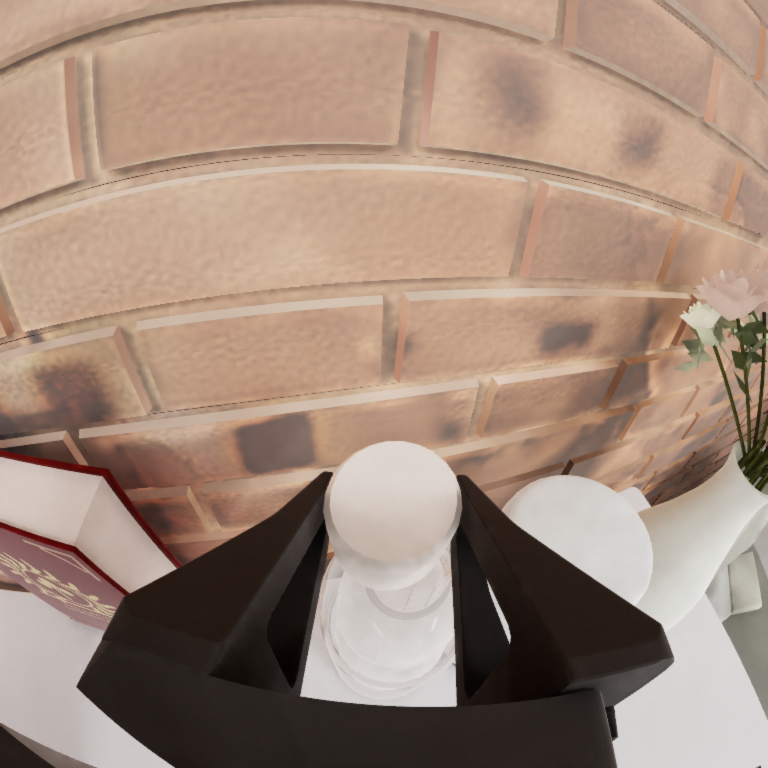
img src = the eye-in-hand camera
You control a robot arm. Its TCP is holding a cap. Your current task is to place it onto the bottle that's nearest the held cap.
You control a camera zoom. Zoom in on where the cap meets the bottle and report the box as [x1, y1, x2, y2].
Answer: [270, 430, 540, 700]
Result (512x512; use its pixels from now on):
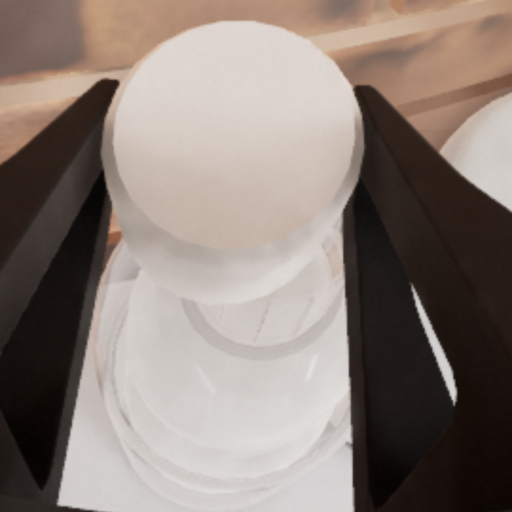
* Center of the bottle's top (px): (278, 228)
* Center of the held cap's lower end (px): (226, 196)
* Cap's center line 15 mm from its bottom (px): (229, 166)
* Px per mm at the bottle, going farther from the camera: 4.6
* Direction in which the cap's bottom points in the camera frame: [-0.03, 0.64, 0.77]
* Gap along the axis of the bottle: 18.4 mm
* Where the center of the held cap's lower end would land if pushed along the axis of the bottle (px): (219, 240)
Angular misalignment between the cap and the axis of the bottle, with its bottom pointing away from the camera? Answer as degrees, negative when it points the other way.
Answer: +10.1
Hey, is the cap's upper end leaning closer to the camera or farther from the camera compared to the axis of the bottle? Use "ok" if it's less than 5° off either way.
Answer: Closer
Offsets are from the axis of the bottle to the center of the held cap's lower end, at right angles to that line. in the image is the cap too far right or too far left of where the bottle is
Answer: too far left
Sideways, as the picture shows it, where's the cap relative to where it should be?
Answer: Too far left
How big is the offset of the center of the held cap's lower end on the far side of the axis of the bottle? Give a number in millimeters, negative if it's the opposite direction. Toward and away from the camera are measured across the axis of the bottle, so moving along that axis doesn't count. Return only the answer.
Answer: -5.2
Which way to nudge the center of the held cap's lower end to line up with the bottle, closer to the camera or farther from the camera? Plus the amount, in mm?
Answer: 5.2 mm farther
